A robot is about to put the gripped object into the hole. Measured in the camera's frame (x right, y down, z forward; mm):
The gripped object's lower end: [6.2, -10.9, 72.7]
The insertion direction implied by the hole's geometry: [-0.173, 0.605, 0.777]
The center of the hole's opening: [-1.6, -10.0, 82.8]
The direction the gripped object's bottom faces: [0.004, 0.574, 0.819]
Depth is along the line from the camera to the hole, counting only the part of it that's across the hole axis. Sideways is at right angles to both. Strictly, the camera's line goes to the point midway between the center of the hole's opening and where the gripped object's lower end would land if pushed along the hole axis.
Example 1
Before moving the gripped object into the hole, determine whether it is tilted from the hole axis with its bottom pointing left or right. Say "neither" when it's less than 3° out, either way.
right
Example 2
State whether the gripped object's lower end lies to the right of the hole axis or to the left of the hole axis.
right
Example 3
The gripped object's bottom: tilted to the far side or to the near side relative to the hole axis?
far side
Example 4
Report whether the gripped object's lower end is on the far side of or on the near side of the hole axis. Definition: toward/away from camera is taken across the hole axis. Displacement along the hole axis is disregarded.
near side
